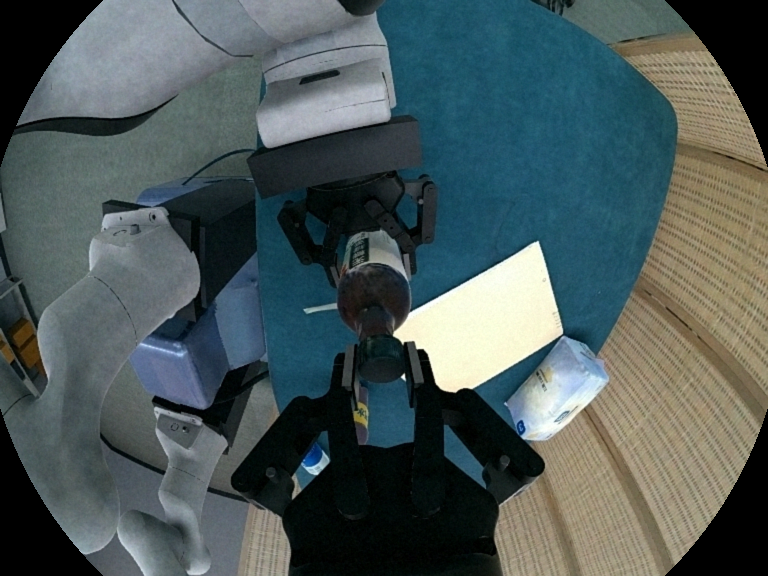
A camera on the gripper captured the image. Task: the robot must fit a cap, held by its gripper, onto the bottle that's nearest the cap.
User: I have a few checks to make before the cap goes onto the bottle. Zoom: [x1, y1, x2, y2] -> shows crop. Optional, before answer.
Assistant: [330, 280, 430, 380]
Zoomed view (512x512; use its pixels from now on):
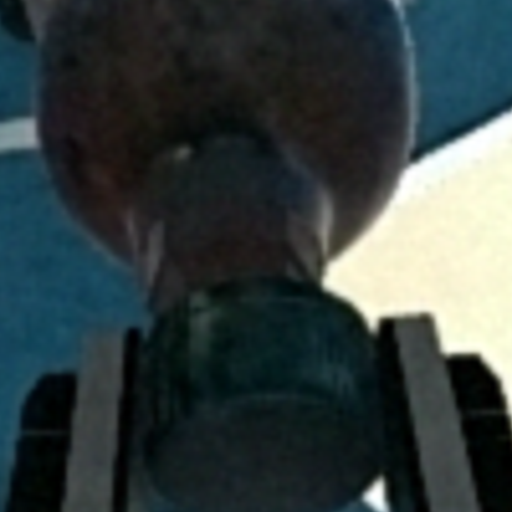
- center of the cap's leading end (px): (259, 351)
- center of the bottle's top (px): (231, 299)
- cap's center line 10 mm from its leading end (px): (263, 414)
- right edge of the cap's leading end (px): (374, 344)
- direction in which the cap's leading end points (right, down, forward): [-0.06, -0.63, 0.77]
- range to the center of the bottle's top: 19.8 cm
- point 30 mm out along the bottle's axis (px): (237, 454)
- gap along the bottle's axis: 15.3 mm
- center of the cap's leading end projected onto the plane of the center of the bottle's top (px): (254, 277)

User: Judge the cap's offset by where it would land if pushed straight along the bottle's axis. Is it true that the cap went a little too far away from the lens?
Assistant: No

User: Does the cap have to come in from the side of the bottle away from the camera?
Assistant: No

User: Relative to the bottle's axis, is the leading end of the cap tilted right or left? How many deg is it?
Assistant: 0°

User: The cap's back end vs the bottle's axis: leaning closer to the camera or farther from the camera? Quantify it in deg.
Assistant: 10° farther

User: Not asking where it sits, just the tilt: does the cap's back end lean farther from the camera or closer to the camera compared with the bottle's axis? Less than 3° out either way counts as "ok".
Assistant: farther
